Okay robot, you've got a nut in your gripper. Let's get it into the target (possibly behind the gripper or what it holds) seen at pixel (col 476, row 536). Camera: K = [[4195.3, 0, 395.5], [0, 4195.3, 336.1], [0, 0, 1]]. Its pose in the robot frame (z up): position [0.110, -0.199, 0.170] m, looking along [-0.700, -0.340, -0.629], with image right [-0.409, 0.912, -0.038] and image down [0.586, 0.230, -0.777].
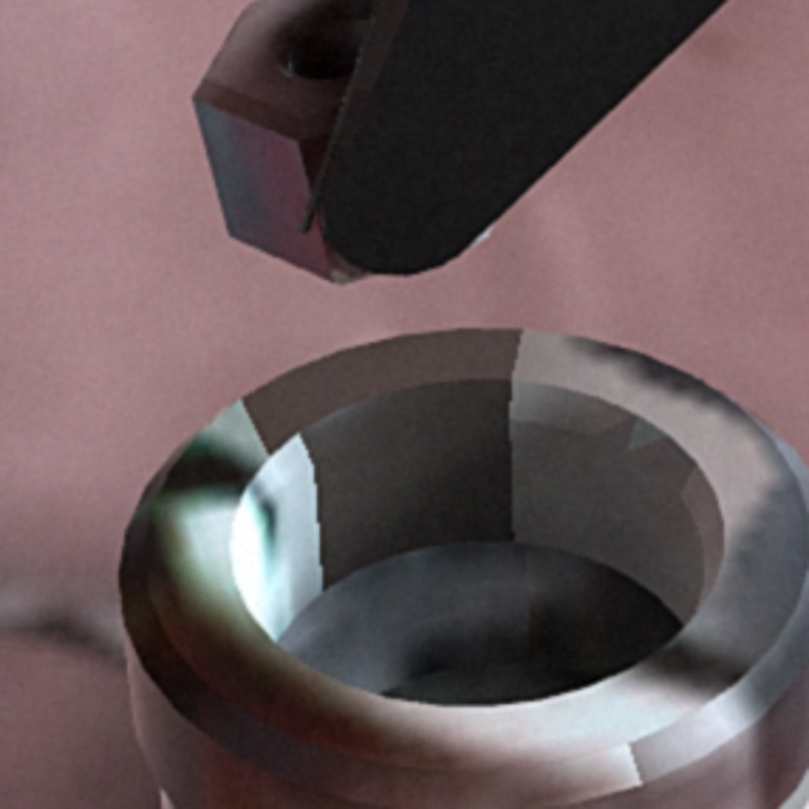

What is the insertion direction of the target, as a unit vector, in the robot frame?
[0.00, 0.00, -1.00]
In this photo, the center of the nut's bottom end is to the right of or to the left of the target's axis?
left
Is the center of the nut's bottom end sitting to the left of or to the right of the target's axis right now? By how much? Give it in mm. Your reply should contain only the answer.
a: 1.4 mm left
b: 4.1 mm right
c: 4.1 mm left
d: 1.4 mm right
c
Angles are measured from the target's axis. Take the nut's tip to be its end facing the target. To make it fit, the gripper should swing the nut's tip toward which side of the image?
Left
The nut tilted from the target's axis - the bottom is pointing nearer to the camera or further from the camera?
nearer
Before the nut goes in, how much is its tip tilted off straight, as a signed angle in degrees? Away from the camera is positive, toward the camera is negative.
-4°
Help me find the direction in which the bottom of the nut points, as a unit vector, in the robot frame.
[0.00, 0.18, -0.98]
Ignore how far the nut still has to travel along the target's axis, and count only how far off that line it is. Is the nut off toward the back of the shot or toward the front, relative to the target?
Toward the back
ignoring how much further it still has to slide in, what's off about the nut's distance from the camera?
it's too far
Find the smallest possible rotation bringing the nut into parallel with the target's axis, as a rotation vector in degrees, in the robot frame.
[-10, 0, 0]
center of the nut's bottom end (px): (382, 204)
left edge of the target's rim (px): (235, 546)
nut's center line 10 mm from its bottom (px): (342, 38)
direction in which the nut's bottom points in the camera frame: [0.20, 0.81, 0.56]
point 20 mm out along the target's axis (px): (466, 234)
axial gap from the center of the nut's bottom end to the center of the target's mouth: 17.8 mm
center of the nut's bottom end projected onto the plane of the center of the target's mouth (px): (396, 469)
